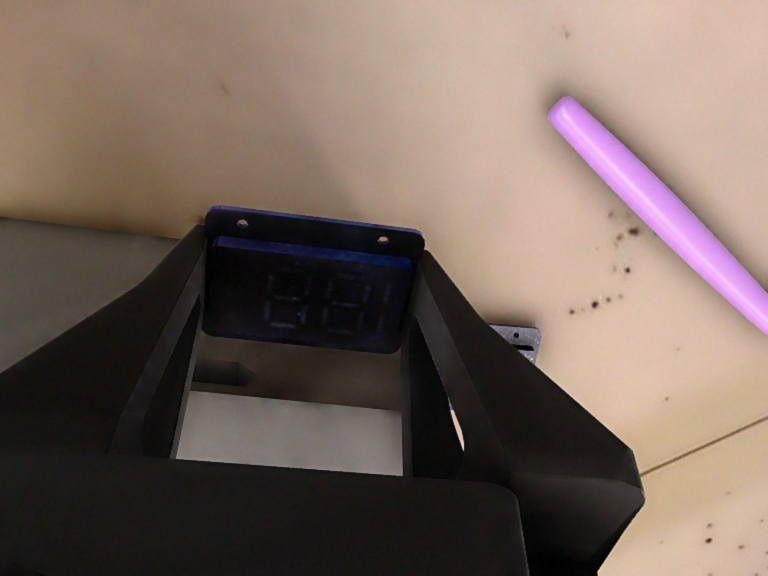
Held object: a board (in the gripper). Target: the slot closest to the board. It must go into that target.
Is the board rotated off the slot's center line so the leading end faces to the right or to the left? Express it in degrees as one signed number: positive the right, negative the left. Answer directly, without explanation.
1

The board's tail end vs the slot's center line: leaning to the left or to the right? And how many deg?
1° left

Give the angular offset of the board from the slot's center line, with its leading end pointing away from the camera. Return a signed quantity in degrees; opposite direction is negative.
12

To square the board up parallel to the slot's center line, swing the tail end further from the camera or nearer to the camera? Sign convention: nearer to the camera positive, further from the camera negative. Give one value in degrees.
-12
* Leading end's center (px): [300, 343]
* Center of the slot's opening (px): [152, 363]
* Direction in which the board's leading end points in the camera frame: [-0.17, 0.78, 0.60]
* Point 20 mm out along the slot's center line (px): [157, 283]

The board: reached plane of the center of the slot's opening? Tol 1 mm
No
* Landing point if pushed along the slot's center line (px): [295, 382]
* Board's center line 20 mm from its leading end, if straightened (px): [313, 261]
